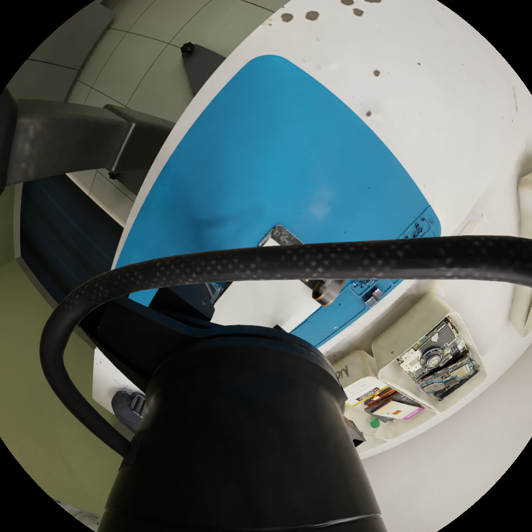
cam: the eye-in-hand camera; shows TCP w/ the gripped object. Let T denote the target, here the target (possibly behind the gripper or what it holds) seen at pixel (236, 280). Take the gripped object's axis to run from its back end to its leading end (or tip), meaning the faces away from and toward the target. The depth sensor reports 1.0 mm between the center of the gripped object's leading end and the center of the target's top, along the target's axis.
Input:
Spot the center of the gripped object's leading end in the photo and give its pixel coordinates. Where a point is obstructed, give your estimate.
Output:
(262, 307)
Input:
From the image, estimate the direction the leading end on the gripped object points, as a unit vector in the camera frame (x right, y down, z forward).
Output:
[0.10, -0.41, 0.91]
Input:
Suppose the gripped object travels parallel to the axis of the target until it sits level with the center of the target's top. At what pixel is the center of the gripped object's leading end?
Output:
(262, 306)
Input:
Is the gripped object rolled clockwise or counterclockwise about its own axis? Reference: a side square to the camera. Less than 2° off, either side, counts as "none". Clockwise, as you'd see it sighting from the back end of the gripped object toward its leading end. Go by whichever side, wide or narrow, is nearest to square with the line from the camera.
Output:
clockwise
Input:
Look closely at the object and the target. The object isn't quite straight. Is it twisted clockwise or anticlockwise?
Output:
anticlockwise
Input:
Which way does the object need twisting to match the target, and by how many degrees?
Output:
Clockwise, 2.5°
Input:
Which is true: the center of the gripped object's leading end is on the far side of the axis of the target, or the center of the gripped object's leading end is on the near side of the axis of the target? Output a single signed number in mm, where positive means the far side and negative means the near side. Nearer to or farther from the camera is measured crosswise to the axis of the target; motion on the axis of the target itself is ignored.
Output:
16.2
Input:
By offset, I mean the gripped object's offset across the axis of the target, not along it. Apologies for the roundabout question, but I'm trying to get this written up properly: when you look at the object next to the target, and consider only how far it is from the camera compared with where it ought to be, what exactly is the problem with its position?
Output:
It's too far from the camera
